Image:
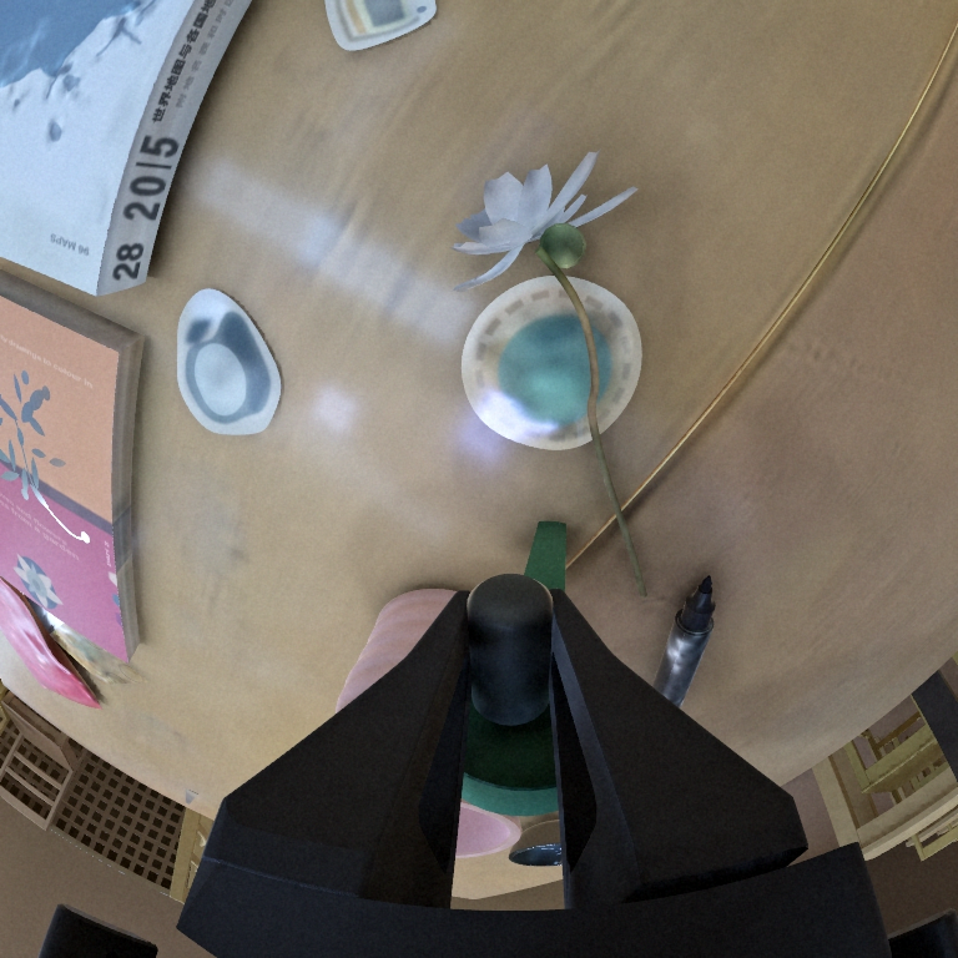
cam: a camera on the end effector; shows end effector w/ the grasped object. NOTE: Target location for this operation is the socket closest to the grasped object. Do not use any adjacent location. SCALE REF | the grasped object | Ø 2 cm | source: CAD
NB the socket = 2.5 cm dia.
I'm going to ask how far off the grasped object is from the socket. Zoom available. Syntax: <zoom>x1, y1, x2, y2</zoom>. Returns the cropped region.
<zoom>390, 520, 620, 750</zoom>
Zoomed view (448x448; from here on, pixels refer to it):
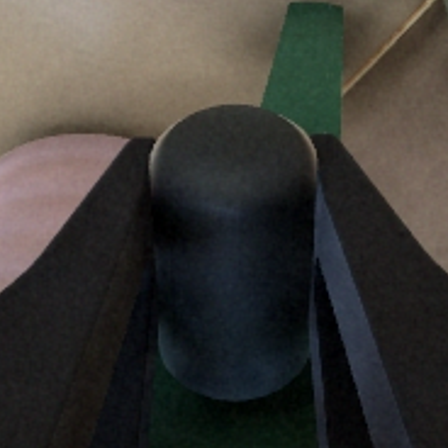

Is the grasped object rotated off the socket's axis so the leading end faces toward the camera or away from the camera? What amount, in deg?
toward, 1°

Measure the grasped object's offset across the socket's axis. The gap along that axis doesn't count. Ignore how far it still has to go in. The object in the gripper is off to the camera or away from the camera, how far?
To the camera, 3.5 mm.

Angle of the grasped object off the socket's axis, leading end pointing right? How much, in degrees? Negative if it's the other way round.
1

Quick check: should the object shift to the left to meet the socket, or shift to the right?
It should shift to the right.

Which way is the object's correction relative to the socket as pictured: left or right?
Right

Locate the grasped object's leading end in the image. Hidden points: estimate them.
(235, 340)

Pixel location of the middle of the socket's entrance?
(262, 338)

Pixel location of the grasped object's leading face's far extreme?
(238, 283)

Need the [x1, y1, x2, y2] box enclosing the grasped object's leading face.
[159, 284, 311, 402]

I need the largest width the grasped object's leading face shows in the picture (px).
152 px

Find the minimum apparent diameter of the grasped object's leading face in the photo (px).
119 px

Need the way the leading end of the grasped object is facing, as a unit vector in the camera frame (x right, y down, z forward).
[0.05, 0.88, 0.46]

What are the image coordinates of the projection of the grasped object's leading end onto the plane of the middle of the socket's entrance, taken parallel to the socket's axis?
(234, 358)

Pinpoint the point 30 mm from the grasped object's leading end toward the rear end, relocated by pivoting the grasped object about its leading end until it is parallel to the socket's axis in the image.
(238, 186)
